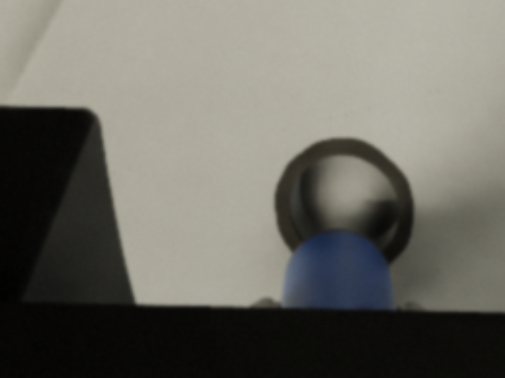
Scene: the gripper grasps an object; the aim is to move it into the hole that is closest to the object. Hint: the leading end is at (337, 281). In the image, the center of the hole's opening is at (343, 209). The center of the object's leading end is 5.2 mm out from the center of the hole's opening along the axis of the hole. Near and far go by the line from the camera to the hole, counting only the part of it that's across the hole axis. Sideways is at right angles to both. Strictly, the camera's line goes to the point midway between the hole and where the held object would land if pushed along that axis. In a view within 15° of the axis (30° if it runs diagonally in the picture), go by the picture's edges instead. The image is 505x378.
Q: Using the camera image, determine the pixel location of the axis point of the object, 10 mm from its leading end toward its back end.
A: (337, 305)

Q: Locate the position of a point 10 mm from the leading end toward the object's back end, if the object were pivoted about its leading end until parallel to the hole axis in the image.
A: (326, 313)

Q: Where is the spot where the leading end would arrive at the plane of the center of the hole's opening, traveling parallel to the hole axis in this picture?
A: (343, 267)

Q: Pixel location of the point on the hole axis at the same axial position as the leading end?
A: (338, 223)

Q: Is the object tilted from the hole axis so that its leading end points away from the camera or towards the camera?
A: Away

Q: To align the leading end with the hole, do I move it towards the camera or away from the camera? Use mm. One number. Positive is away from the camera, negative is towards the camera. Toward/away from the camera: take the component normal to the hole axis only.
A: -8

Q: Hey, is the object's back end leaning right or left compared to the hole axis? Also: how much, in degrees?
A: Right, 6°

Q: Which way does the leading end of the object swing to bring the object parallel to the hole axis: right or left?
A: Right
